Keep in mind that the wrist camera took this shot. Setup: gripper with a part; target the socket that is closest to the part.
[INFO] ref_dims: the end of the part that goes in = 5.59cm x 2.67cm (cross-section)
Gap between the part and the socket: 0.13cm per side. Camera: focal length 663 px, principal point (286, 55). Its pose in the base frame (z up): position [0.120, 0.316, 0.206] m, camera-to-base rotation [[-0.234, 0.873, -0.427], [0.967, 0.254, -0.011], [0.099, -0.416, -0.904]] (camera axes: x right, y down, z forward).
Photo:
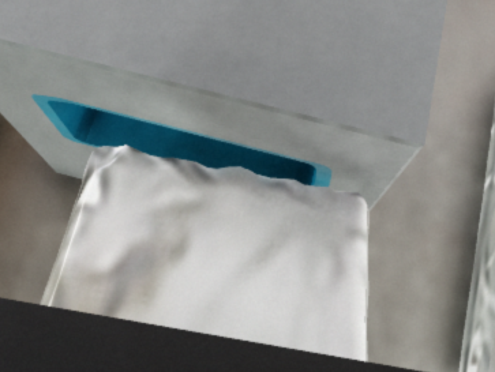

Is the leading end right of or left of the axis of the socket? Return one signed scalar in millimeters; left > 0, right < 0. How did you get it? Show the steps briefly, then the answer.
Leading end at (229, 191), socket at (185, 152)
Gap along the axis ≈ 7.3 mm
Pushed straight in, it lands at (238, 158)
Its miss has a component of 52.2 px right
Scale that way ≈ 4.59 px/mm
Offset = 52.2 / 4.59 = 11.4 mm
Final answer: -11.4
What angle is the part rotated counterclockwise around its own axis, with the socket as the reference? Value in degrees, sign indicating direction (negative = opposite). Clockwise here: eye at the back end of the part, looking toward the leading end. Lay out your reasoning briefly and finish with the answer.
Across its leading end, its midline runs from (100, 165) to (352, 216)
Matched to the socket, that would run from (101, 172) to (356, 209)
So it's rolled about 6° clockwise
Final answer: -6
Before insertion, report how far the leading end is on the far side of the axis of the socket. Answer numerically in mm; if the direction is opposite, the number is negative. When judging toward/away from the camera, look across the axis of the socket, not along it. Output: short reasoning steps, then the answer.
Leading end at (229, 191), socket at (185, 152)
Gap along the axis ≈ 7.3 mm
Pushed straight in, it lands at (238, 158)
Its miss has a component of 8.2 px closer to the camera
Scale that way ≈ 1.23 px/mm
Offset = 8.2 / 1.23 = 6.7 mm
Final answer: -6.7
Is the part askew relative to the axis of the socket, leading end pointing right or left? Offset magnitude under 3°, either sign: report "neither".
Left
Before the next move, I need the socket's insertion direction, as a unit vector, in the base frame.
[-1.00, 0.00, 0.00]
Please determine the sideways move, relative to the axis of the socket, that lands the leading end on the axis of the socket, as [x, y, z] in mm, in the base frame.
[0.0, -11.9, -5.7]
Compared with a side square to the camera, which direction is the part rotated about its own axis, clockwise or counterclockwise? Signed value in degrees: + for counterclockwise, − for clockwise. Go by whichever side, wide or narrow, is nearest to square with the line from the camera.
-4
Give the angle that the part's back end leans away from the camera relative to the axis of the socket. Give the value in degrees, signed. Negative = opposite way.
-18
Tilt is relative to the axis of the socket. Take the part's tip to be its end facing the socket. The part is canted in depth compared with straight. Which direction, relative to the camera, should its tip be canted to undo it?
Toward the camera
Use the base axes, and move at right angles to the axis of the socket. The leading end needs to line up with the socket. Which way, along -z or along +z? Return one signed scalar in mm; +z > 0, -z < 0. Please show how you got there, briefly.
Move right ≈ -11.4 mm, along [0.00, 1.00, -0.08]
Move farther from the camera ≈ 6.6 mm, along [0.00, -0.08, -1.00]
z: -11.4 × -0.08 + 6.6 × -1.0 = -5.7 mm
Final answer: -5.7
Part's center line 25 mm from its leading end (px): (208, 308)
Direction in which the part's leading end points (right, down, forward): [0.10, -0.73, 0.68]
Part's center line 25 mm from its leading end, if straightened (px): (194, 315)
